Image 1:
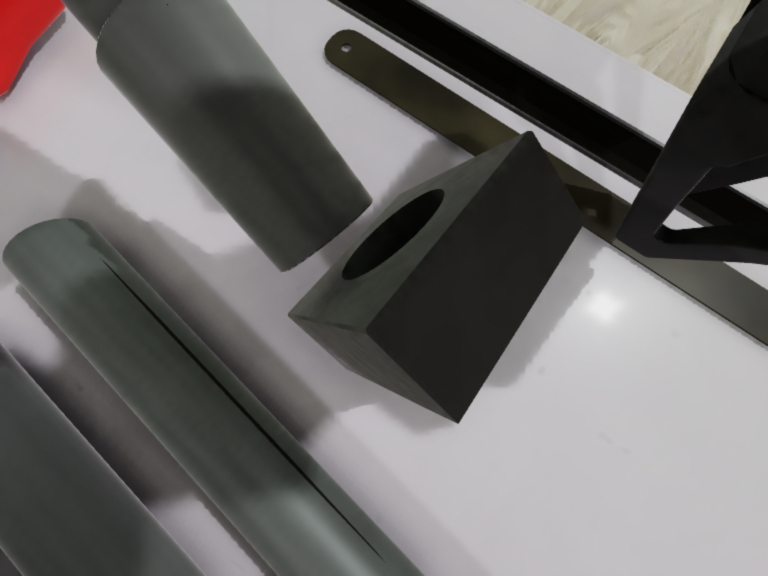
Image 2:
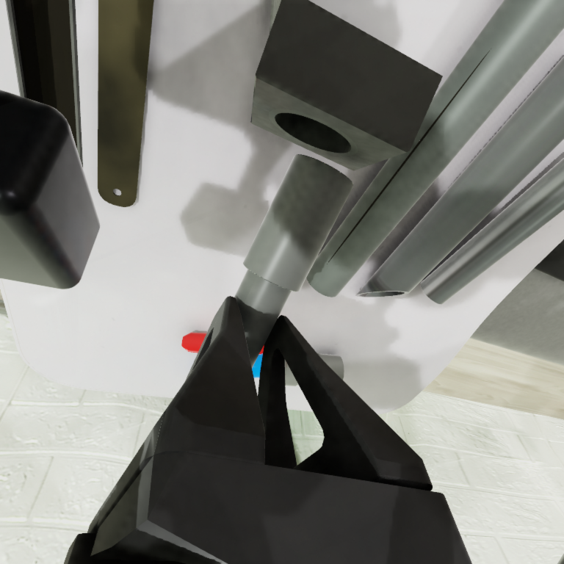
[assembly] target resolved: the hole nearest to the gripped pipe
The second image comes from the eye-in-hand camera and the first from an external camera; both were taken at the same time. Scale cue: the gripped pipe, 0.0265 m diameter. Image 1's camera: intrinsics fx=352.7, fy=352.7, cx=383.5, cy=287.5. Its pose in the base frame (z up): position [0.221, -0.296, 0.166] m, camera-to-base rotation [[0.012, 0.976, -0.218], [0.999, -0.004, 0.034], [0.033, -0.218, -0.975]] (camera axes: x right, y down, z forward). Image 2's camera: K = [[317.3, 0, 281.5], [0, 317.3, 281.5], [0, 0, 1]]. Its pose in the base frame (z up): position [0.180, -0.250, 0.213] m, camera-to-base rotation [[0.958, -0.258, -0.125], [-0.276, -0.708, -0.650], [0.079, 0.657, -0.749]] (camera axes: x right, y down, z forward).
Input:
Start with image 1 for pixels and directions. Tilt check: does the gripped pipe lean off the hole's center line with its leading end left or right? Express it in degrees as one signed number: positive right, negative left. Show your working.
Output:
Leading end at (327, 235)
50 mm back along its center line: (155, 24)
If it were straight, that would be at (136, 32)
The difference has a component of 19.1 px right
At about 5.42 px/mm, that's 19.1 / 5.42 = 3.5 mm
Its tail end leans asin(3.5 / 50) = 4° that way, so its leading end points left
Answer: -4
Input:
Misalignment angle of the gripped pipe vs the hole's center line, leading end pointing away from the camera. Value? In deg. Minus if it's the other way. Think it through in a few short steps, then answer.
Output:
If it were straight, the gripped pipe would be seen about 83° from end-on
It's seen about 85° from end-on
Its tail end leans 85 - 83 = 2° away from the camera, so its leading end points toward the camera
Answer: -2
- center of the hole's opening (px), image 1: (390, 233)
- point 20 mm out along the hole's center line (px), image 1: (331, 164)
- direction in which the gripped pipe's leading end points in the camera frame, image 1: [0.60, 0.75, 0.29]
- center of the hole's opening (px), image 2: (312, 134)
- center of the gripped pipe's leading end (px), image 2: (323, 171)
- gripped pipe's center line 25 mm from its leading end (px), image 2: (295, 227)
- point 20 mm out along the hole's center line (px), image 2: (292, 185)
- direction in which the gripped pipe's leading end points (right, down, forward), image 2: [0.45, -0.88, -0.15]
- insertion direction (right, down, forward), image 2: [0.37, -0.91, -0.16]
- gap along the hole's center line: 9.3 mm
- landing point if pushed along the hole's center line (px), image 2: (333, 148)
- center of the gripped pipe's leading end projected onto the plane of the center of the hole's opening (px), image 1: (354, 265)
